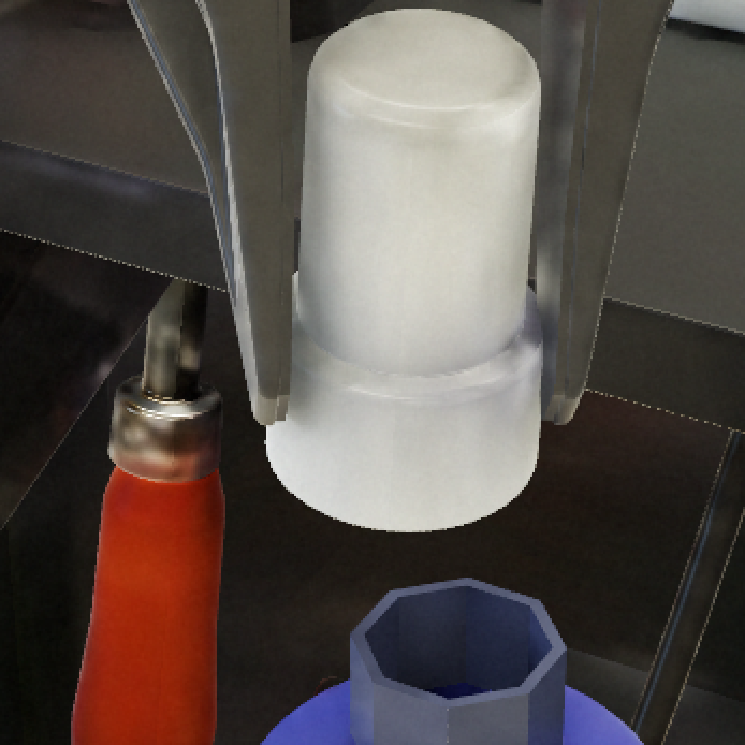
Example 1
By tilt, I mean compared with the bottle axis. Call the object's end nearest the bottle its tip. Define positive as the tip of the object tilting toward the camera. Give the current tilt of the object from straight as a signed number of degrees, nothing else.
-4
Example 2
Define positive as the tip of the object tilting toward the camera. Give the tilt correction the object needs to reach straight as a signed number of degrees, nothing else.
4
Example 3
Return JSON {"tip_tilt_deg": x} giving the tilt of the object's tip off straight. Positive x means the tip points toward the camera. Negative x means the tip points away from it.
{"tip_tilt_deg": -4}
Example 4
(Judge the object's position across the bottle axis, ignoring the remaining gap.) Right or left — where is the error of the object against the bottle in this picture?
Left
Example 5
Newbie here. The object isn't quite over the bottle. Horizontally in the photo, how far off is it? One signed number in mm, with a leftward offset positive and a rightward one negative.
+6.3 mm
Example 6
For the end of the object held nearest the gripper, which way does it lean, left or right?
right
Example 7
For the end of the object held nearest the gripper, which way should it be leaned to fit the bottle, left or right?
left
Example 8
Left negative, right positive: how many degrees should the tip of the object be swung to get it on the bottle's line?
2°
